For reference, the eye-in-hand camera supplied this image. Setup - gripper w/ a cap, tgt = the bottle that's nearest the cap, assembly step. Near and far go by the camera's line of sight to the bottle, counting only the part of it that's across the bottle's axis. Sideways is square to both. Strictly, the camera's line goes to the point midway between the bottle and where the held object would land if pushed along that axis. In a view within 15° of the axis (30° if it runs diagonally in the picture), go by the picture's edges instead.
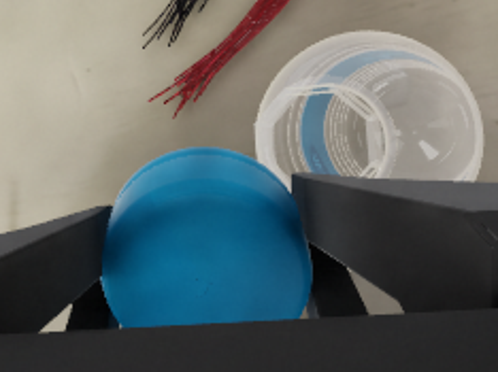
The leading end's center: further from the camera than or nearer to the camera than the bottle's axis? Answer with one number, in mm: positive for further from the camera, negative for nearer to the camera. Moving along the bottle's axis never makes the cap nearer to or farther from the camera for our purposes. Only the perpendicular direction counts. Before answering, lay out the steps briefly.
Leading end at [204, 235], bottle at [312, 144]
Gap along the axis ≈ 37.5 mm
Pushed straight on, it lands at [267, 208]
Its miss has a component of 63.7 px further from the camera
Scale that way ≈ 4.51 px/mm
Offset = 63.7 / 4.51 = 14.1 mm
Final answer: 14.1
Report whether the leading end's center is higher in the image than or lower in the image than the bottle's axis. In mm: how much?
10.4 mm lower
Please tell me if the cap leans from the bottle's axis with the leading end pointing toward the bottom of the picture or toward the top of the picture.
up
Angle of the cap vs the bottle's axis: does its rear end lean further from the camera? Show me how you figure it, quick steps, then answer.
Leading end at [204, 235]
10 mm back along its center line: [204, 266]
If it were straight, that would be at [181, 245]
The difference has a component of 13.1 px nearer to the camera
At about 5.8 px/mm, that's 13.1 / 5.8 = 2.3 mm
Its rear end leans asin(2.3 / 10) = 13° that way, so its leading end points further from the camera
Final answer: no
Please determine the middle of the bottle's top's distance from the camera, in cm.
15.1 cm
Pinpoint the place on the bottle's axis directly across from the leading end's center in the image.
[261, 152]
